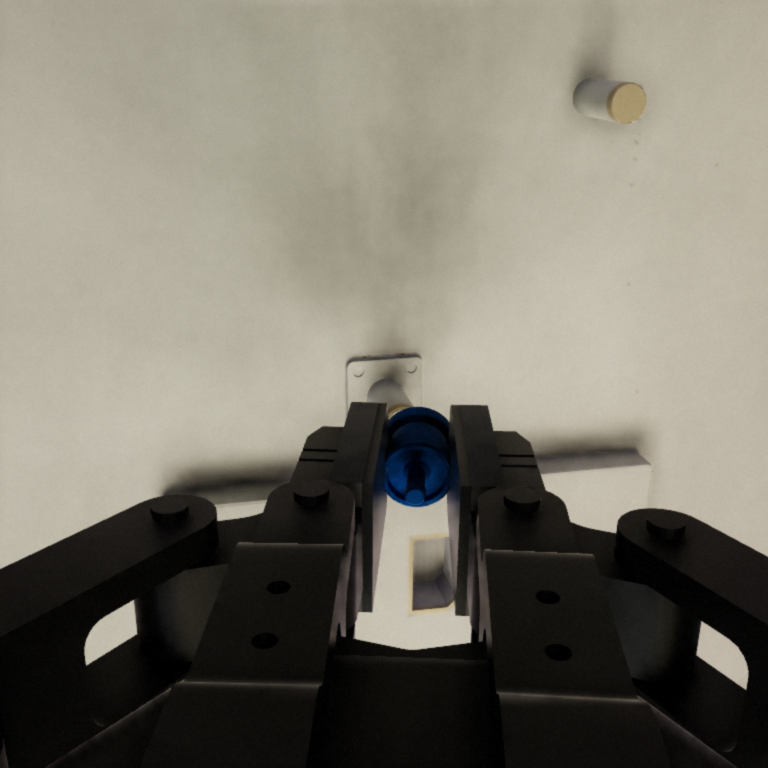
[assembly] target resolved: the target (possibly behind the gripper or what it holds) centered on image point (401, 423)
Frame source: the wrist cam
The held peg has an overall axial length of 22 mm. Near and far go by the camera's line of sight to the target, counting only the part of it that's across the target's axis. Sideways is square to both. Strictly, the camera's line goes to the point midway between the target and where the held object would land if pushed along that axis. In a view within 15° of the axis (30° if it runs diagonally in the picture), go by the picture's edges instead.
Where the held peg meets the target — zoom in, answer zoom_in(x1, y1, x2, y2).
zoom_in(310, 360, 480, 530)
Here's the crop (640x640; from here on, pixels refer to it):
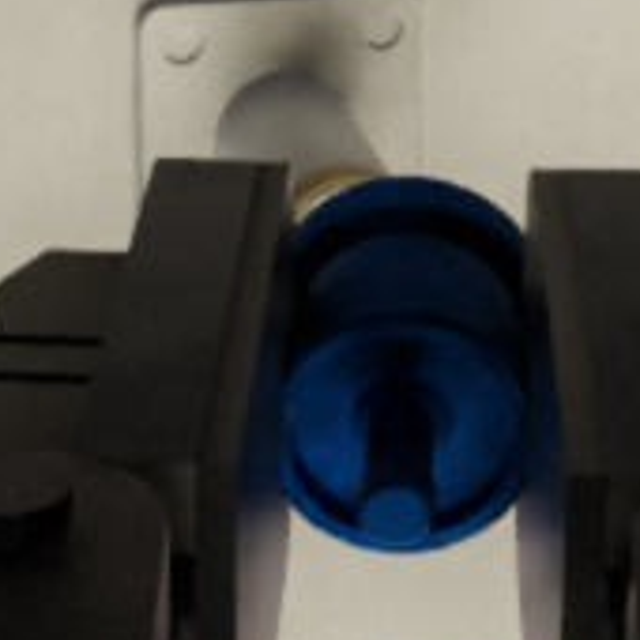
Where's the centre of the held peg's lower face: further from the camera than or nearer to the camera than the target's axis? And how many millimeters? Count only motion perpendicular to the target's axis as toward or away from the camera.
2 mm nearer
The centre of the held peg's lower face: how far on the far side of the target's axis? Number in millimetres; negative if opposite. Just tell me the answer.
-2
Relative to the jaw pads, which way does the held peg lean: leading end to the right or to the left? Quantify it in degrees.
0.5° right
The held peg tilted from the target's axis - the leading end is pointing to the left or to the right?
right
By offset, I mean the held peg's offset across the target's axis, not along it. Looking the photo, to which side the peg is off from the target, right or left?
Right
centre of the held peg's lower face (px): (410, 290)
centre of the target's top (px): (345, 240)
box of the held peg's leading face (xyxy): [275, 171, 545, 405]
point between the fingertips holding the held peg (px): (404, 404)
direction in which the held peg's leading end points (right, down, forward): [0.06, -0.42, 0.91]
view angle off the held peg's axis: 28.1°
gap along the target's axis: 12 mm
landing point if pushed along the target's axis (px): (358, 200)
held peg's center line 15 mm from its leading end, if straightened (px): (486, 422)
